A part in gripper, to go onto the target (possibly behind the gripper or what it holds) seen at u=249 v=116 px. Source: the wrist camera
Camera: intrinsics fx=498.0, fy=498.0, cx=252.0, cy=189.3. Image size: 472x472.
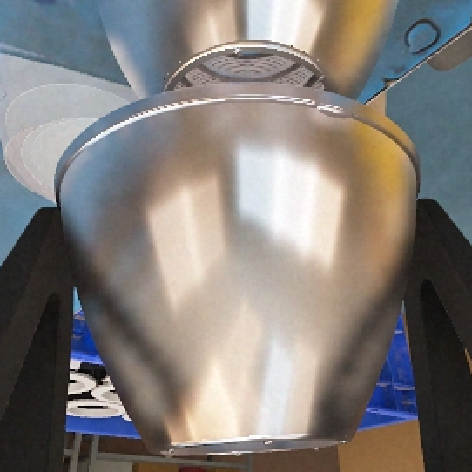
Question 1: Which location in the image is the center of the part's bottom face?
(240, 201)

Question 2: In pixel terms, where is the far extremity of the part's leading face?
(241, 266)

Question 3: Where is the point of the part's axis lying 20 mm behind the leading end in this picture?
(244, 296)

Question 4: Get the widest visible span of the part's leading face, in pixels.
366

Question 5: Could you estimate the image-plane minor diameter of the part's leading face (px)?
185

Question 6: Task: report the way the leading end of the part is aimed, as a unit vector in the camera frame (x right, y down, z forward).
[-0.05, -0.86, 0.50]

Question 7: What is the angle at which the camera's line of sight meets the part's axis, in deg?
61

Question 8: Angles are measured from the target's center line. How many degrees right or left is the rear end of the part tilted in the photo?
2° right.

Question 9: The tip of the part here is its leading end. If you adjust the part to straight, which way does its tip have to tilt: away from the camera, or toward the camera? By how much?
Away from the camera, 5 degrees

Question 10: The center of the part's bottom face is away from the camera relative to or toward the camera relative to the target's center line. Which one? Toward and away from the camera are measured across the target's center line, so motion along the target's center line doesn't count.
away

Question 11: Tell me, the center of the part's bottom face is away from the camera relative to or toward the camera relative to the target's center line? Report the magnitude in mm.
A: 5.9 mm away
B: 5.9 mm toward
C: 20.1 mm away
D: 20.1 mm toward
C
